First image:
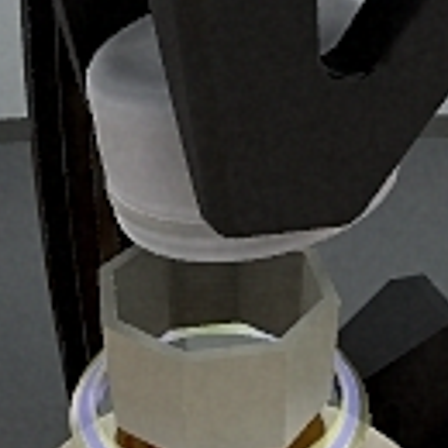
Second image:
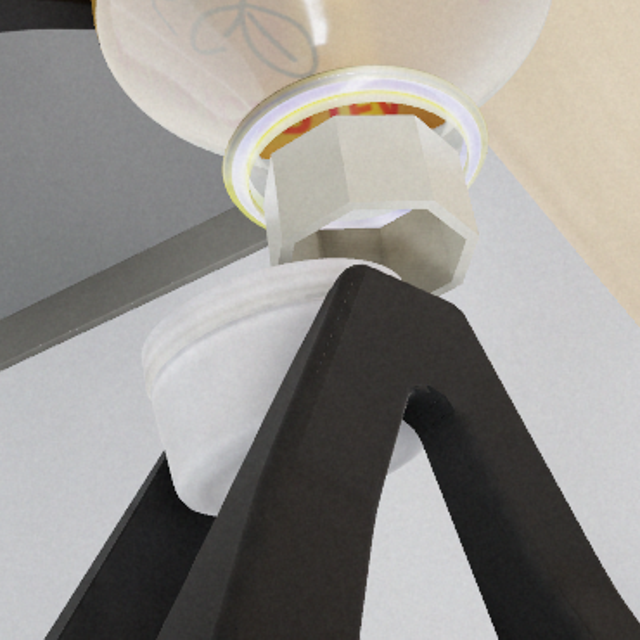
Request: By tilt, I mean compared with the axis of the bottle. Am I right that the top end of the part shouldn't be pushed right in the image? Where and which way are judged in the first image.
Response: No
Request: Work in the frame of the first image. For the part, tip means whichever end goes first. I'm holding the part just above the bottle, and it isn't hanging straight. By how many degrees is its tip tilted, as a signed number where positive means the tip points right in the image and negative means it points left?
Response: 11°
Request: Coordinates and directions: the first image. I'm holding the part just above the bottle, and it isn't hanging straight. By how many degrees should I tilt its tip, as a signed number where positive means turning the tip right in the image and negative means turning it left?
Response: -11°
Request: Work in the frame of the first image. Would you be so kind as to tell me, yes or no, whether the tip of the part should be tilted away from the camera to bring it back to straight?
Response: No
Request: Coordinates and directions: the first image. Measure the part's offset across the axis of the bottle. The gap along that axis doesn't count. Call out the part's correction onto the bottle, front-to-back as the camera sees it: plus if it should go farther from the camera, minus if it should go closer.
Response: -11.5 mm
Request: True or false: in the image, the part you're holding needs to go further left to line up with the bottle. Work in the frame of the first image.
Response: True
